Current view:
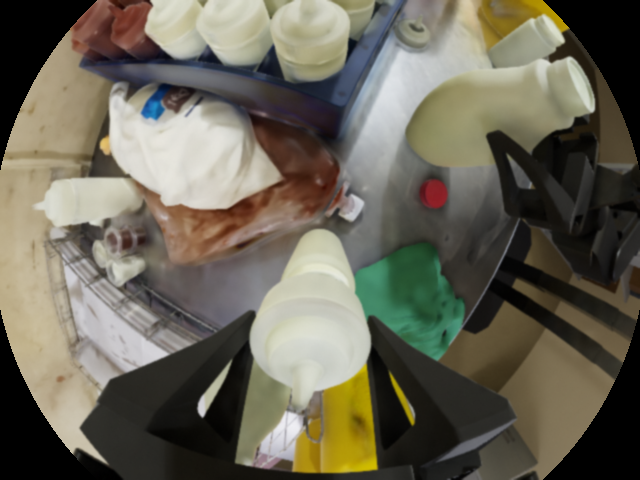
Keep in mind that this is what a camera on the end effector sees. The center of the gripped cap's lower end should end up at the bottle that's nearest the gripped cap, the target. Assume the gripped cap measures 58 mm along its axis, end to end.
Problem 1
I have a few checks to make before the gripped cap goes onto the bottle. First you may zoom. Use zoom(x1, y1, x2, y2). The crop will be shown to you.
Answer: zoom(160, 190, 450, 480)
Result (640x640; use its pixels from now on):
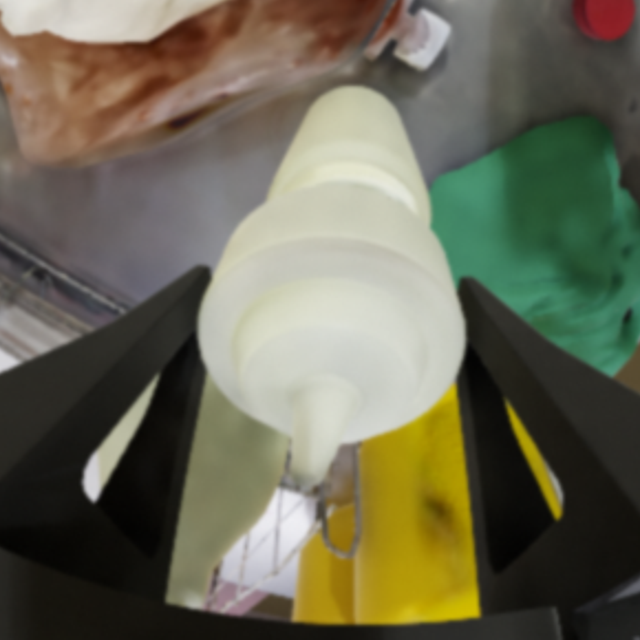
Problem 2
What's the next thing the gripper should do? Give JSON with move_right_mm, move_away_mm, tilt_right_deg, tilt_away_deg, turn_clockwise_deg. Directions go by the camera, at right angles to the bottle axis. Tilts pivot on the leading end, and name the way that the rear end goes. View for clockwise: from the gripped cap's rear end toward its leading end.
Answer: {"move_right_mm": 2.4, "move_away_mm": 7.4, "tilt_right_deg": 0, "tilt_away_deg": 0, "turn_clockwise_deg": 0}
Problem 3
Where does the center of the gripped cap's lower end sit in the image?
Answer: (334, 291)
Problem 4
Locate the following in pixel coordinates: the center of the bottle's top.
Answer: (346, 257)
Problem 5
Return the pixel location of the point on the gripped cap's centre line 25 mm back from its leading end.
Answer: (329, 359)
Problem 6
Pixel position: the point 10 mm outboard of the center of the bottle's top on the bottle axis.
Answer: (345, 273)
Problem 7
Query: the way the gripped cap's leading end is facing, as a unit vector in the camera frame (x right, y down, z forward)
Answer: [0.00, -0.20, 0.98]
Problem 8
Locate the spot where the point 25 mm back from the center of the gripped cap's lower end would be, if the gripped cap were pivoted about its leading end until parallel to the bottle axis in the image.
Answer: (328, 359)
